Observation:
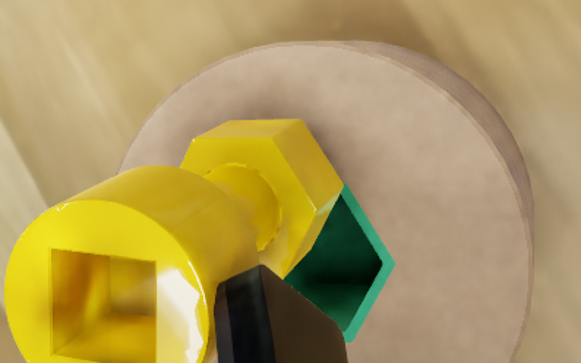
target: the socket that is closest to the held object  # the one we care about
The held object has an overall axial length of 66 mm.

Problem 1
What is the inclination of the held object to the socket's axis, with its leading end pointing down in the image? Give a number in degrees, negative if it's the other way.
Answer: -6
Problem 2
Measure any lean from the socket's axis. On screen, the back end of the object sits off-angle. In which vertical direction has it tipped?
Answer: Down
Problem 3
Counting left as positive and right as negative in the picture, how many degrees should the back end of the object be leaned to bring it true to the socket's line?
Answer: -3°
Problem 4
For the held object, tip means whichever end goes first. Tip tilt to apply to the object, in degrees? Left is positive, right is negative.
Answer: +3°
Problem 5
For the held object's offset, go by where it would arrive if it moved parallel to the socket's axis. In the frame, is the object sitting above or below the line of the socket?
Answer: Above
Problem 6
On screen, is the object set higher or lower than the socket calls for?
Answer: higher
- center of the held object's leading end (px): (270, 184)
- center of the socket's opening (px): (303, 262)
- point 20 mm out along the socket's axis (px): (276, 288)
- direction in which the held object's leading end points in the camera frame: [0.33, -0.17, 0.93]
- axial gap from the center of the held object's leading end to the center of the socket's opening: 2.0 mm
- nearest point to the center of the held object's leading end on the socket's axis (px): (301, 264)
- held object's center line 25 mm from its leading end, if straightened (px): (229, 206)
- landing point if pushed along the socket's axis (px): (272, 183)
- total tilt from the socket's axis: 6°
